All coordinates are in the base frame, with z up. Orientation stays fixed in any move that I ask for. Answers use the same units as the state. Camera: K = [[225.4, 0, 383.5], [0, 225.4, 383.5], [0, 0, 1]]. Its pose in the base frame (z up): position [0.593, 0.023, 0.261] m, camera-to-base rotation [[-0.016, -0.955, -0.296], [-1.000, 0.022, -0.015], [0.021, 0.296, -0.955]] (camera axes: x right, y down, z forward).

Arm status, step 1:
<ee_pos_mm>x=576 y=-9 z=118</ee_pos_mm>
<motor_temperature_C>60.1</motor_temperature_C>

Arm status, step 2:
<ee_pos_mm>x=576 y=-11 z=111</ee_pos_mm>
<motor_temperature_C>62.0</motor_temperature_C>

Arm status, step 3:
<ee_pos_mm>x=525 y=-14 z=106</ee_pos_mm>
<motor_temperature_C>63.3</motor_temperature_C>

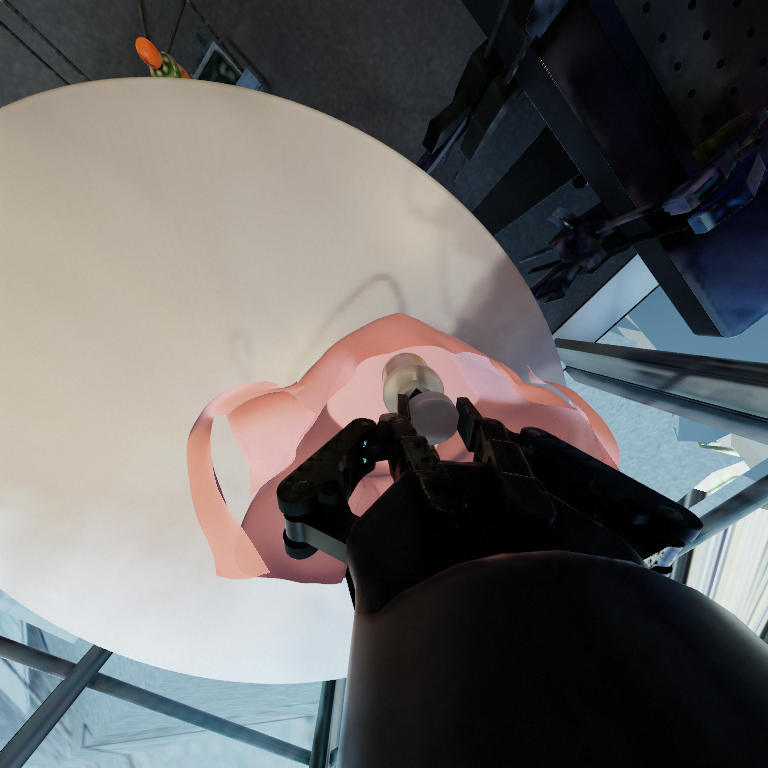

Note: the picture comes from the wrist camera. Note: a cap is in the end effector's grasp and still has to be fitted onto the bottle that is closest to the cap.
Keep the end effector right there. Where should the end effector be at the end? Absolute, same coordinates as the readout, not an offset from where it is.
x=525 y=-14 z=106
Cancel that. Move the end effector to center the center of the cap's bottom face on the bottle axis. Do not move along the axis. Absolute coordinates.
x=528 y=-7 z=106
